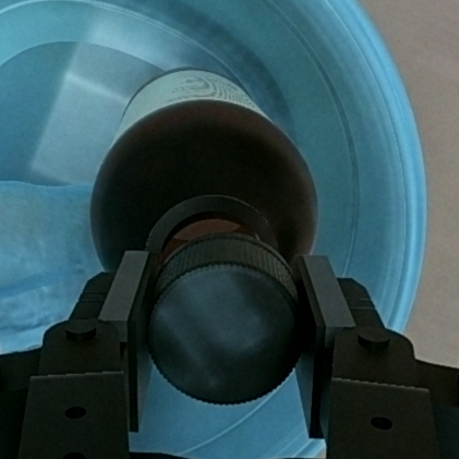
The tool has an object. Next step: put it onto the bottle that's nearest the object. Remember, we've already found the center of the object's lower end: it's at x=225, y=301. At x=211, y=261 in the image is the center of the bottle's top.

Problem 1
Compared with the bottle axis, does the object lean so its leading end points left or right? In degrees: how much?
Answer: 4.2° right
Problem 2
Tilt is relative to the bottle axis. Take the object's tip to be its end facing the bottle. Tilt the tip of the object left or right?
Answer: Left
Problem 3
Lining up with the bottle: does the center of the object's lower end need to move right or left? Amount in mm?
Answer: 1.4 mm left
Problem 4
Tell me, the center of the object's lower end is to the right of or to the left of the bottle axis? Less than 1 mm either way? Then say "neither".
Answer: Right
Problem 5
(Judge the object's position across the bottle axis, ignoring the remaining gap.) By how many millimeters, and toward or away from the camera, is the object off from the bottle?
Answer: 1.8 mm away from the camera.
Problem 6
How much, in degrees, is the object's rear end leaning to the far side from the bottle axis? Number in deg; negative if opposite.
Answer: -0.9
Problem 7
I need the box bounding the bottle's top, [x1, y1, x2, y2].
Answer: [144, 196, 279, 323]
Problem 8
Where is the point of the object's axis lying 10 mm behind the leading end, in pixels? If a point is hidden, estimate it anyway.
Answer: x=224, y=321
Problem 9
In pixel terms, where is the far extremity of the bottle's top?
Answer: x=222, y=322
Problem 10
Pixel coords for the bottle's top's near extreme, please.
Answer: x=201, y=196
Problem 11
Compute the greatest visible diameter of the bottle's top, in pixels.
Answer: 135
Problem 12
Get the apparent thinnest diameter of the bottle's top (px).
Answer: 126
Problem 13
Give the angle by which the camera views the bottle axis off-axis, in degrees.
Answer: 20.1
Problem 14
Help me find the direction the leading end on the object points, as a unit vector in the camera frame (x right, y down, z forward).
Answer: [0.06, -0.29, 0.96]
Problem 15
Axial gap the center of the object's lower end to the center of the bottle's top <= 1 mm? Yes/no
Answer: No
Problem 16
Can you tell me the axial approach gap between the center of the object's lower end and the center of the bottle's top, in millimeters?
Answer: 20.7
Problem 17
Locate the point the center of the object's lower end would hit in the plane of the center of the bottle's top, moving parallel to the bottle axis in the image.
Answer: x=218, y=267
